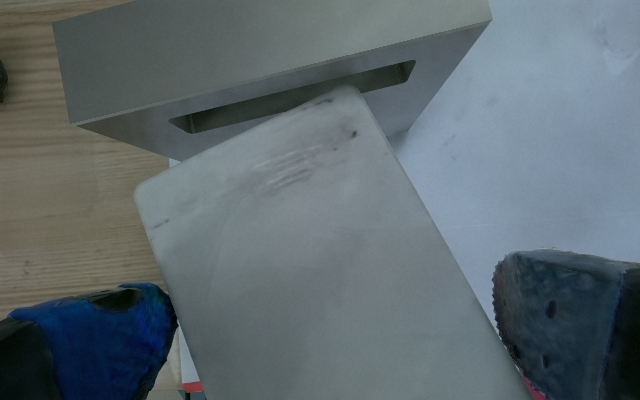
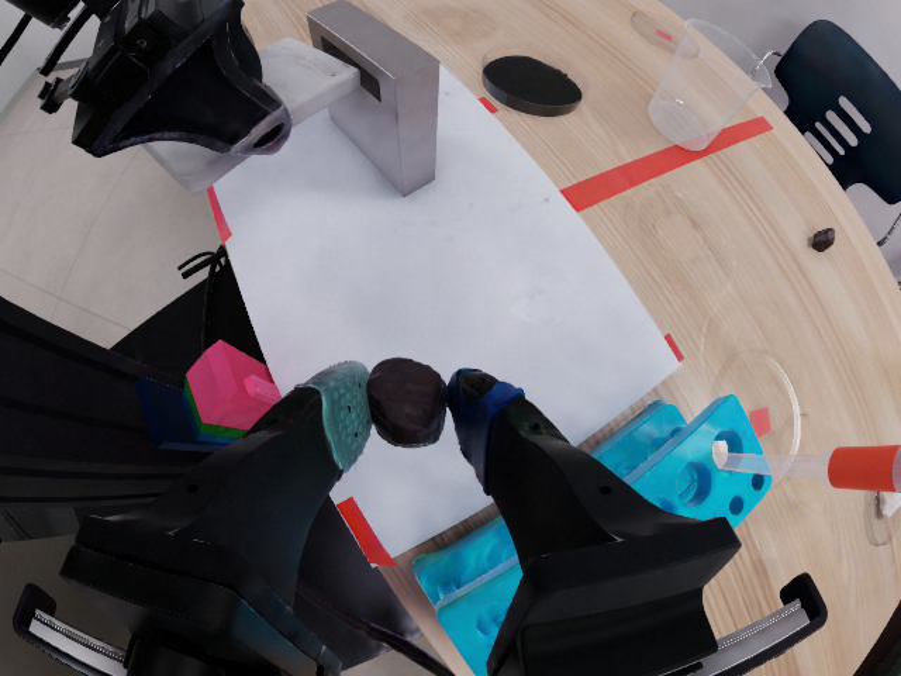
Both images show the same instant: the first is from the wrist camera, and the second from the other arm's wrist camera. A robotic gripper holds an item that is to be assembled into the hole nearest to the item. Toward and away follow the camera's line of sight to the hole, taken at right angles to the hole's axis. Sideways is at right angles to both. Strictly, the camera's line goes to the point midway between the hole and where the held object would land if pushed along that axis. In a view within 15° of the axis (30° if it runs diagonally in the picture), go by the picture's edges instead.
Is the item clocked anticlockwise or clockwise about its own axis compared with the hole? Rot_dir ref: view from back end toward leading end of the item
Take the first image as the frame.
Clockwise
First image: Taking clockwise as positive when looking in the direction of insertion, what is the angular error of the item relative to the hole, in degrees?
3°
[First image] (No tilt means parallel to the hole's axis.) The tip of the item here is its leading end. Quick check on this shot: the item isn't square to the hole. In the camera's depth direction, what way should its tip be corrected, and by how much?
Toward the camera, 11°
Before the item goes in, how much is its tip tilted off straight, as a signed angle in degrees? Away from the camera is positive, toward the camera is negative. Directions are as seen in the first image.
+11°
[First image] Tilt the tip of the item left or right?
Right
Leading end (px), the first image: x=247, y=138
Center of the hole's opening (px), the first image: x=293, y=100
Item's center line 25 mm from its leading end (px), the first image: x=286, y=222
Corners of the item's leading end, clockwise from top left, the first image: x=128, y=182, x=351, y=75, x=350, y=100, x=155, y=194
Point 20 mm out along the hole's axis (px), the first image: x=309, y=172
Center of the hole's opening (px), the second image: x=348, y=65
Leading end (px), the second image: x=323, y=59
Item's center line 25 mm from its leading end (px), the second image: x=287, y=77
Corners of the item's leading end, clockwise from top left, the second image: x=290, y=35, x=362, y=69, x=361, y=88, x=291, y=52
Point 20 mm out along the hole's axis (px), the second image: x=315, y=81
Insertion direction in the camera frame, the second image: [0.79, -0.58, 0.21]
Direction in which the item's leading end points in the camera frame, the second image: [0.60, -0.70, 0.39]
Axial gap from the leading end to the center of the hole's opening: 7.9 mm
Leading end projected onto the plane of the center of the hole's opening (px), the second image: x=336, y=54
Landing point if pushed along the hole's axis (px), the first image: x=241, y=110
